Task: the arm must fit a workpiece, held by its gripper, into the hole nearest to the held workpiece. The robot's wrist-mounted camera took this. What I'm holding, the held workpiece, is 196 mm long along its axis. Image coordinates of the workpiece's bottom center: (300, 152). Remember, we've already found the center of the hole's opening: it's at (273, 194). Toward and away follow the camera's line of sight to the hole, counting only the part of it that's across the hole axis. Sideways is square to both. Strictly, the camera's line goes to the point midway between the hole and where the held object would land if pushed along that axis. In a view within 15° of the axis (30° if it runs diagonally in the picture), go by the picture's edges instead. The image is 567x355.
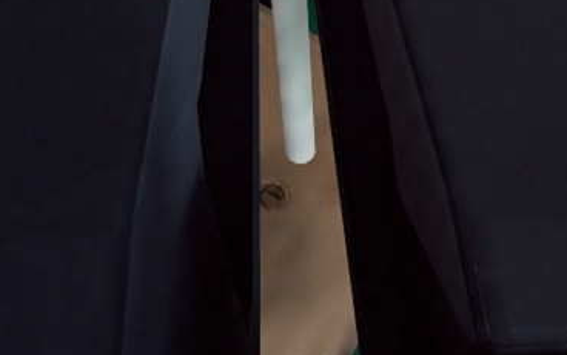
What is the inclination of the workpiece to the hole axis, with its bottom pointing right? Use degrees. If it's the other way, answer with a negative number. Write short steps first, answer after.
Bottom at (300, 152)
30 mm back along its center line: (292, 45)
If it were straight, that would be at (350, 60)
The difference has a component of 57.7 px left
At about 7.27 px/mm, that's 57.7 / 7.27 = 7.9 mm
Its rear end leans asin(7.9 / 30) = 15° that way, so its bottom points right
Answer: 15
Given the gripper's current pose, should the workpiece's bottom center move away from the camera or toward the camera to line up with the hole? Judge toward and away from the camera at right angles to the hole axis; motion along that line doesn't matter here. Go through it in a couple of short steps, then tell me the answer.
Bottom at (300, 152), hole at (273, 194)
Gap along the axis ≈ 22.9 mm
Pushed straight in, it lands at (270, 207)
Its miss has a component of 11.9 px toward the camera
Scale that way ≈ 5.12 px/mm
Offset = 11.9 / 5.12 = 2.3 mm
Answer: away
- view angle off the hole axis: 26 deg
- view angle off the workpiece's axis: 29 deg
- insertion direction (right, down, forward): [-0.19, 0.55, 0.82]
